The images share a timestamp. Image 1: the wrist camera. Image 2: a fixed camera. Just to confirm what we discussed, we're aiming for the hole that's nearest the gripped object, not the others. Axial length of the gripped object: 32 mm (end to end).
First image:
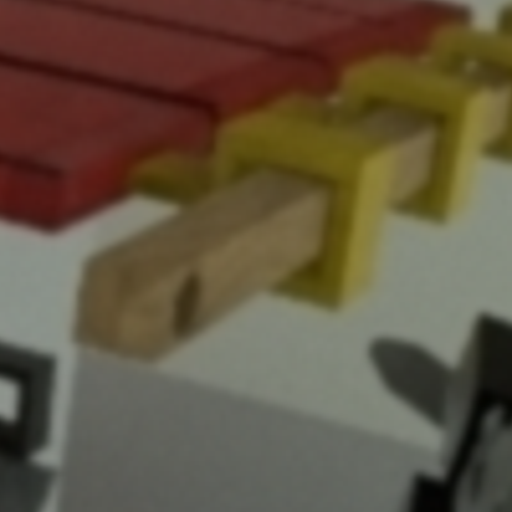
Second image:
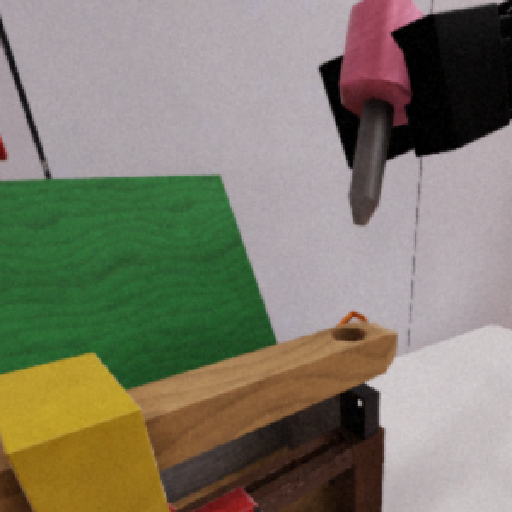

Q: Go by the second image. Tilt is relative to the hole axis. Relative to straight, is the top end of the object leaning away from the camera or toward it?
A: It leans 24 degrees away from the camera.
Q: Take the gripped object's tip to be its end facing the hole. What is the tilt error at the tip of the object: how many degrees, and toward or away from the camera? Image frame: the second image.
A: 24° toward the camera
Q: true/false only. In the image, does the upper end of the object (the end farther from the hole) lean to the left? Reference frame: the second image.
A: false
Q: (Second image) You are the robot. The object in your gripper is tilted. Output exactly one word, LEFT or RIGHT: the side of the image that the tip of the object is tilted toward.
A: LEFT
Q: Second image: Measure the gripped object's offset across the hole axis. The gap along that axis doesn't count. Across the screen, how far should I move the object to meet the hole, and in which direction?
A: 2.0 mm to the left
